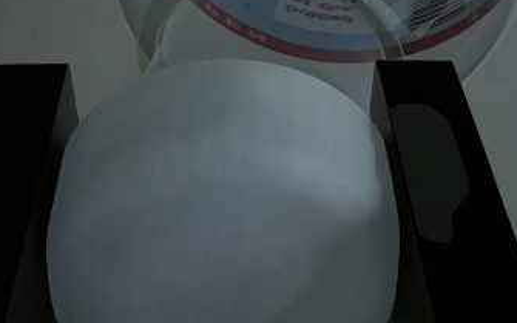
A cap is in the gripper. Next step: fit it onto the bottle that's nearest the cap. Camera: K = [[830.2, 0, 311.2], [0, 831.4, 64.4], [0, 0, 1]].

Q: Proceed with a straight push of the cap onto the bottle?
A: Not yet. Swing the cap's rear end 12 deg left and 5 deg to the far side, pivoting on its leading end. Then push it straight on.
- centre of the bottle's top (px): [247, 141]
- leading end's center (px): [228, 191]
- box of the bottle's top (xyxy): [129, 41, 368, 226]
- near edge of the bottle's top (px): [278, 47]
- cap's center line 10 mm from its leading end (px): [227, 282]
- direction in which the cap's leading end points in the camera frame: [-0.07, -0.57, 0.82]
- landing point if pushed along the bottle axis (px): [244, 144]
